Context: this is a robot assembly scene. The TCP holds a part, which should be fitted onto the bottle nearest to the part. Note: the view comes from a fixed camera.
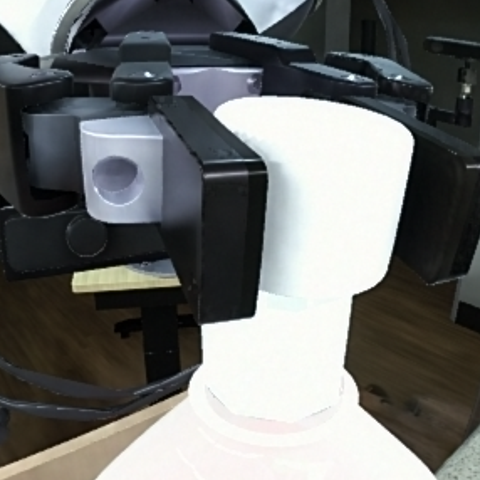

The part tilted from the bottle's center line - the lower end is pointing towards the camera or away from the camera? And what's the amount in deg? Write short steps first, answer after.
If it were straight, the part would be seen about 70° from end-on
It's seen about 62° from end-on
Its upper end leans 70 - 62 = 8° towards the camera, so its lower end points away from the camera
Final answer: away, 8 degrees
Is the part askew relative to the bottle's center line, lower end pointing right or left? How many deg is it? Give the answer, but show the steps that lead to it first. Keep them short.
Lower end at [295, 249]
20 mm back along its center line: [309, 136]
If it were straight, that would be at [301, 132]
The difference has a component of 8.1 px right
At about 6.33 px/mm, that's 8.1 / 6.33 = 1.3 mm
Its upper end leans asin(1.3 / 20) = 4° that way, so its lower end points left
Final answer: left, 4 degrees
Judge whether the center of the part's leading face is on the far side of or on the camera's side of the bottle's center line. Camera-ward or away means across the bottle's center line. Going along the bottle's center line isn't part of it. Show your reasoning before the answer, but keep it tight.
Lower end at [295, 249], bottle at [279, 280]
Gap along the axis ≈ 5.0 mm
Pushed straight on, it lands at [293, 276]
Its miss has a component of 5.4 px away from the camera
Scale that way ≈ 2.3 px/mm
Offset = 5.4 / 2.3 = 2.3 mm
Final answer: far side
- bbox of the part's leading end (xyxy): [201, 211, 386, 302]
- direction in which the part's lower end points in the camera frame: [-0.08, 0.86, 0.51]
